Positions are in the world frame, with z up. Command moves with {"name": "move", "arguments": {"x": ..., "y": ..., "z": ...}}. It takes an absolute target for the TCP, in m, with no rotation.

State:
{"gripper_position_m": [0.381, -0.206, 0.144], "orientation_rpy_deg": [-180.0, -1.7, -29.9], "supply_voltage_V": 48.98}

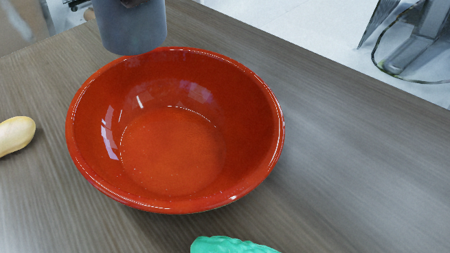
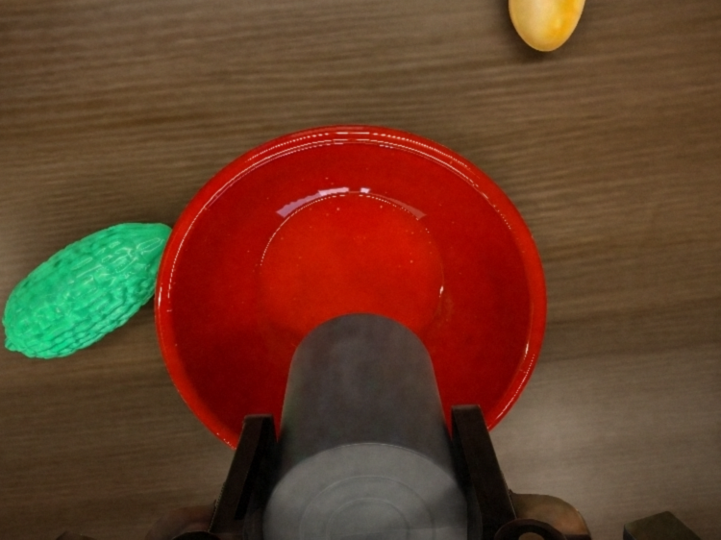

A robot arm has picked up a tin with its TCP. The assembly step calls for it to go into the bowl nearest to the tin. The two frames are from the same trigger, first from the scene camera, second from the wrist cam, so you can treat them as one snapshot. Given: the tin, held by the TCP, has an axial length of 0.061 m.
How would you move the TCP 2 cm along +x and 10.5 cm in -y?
{"name": "move", "arguments": {"x": 0.401, "y": -0.311, "z": 0.144}}
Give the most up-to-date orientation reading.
[-180.0, -1.7, -29.9]
